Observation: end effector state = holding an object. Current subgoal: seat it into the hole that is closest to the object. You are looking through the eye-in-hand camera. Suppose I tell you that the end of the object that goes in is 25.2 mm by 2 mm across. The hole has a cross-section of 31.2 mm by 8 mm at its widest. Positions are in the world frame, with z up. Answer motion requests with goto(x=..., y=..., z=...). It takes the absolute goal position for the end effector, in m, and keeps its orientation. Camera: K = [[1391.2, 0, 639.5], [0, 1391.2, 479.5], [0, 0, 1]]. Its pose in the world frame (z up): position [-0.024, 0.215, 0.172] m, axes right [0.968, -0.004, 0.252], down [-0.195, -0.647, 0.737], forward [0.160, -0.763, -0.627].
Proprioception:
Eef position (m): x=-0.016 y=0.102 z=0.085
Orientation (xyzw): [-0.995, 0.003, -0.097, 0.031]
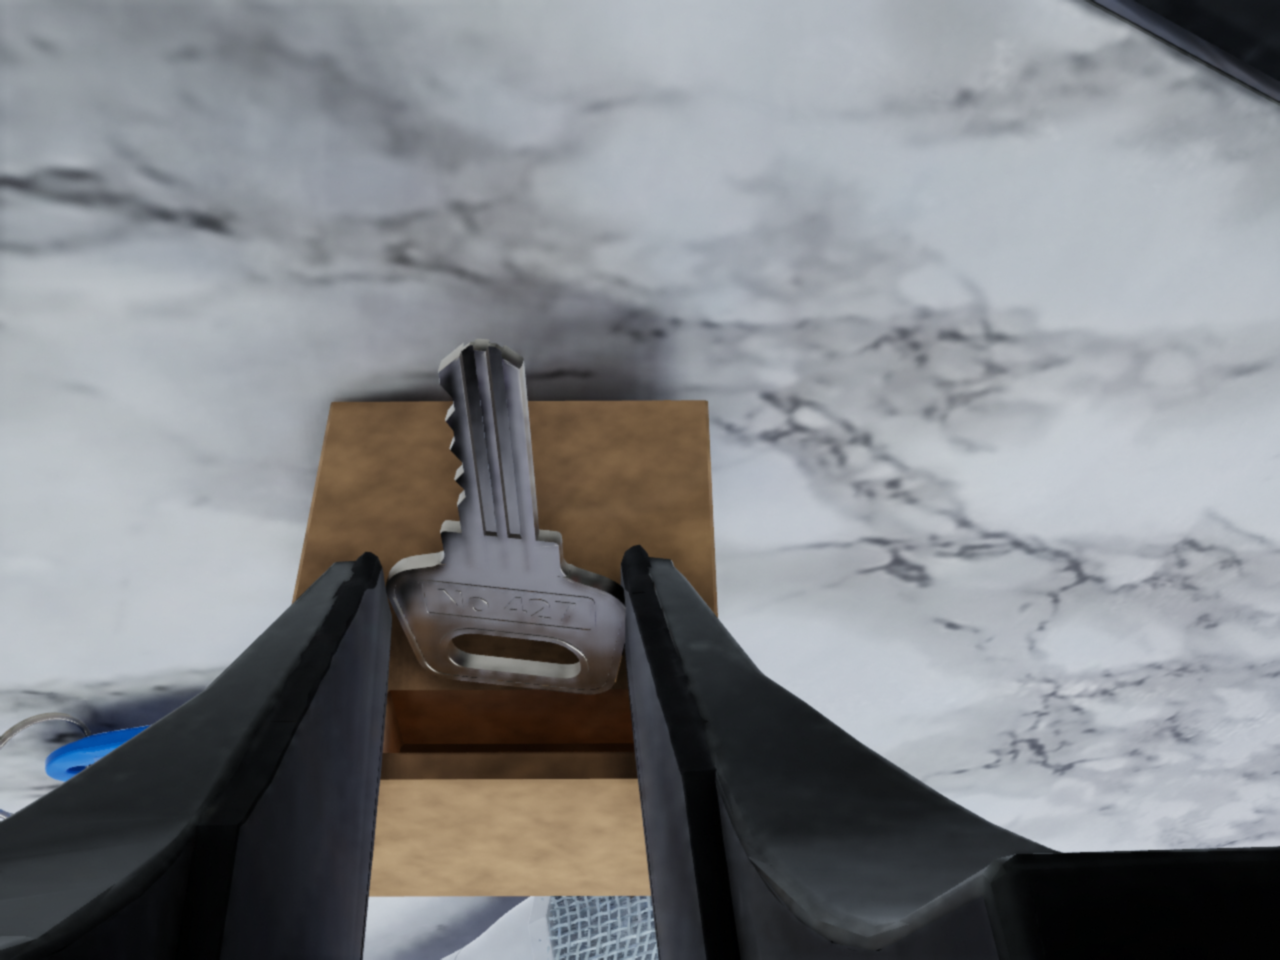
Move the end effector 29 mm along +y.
goto(x=-0.016, y=0.131, z=0.085)
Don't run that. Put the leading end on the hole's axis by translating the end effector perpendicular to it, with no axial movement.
goto(x=-0.017, y=0.102, z=0.089)
